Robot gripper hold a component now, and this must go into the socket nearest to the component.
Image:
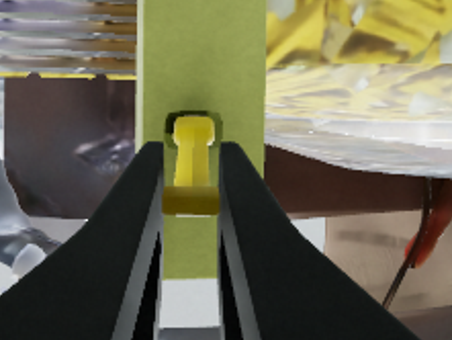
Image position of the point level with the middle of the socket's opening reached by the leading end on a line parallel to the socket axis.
[193, 117]
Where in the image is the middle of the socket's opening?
[193, 130]
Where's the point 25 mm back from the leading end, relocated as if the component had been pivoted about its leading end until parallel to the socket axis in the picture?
[207, 132]
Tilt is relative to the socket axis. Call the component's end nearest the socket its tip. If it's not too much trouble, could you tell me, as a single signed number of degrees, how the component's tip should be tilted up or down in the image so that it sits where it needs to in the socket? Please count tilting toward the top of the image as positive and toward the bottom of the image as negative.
-5°
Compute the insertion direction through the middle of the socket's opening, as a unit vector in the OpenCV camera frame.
[-0.12, -0.01, 0.99]
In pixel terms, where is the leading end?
[194, 118]
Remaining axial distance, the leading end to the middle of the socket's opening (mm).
Hard to tell from nearly end-on: roughly 0 to 8 mm. A side view would help.
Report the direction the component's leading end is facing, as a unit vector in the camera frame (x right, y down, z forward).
[0.01, -0.11, 0.99]
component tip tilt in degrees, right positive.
7
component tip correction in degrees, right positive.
-7
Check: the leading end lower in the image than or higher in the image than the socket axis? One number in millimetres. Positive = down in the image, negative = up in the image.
-3
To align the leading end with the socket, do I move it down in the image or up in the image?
down
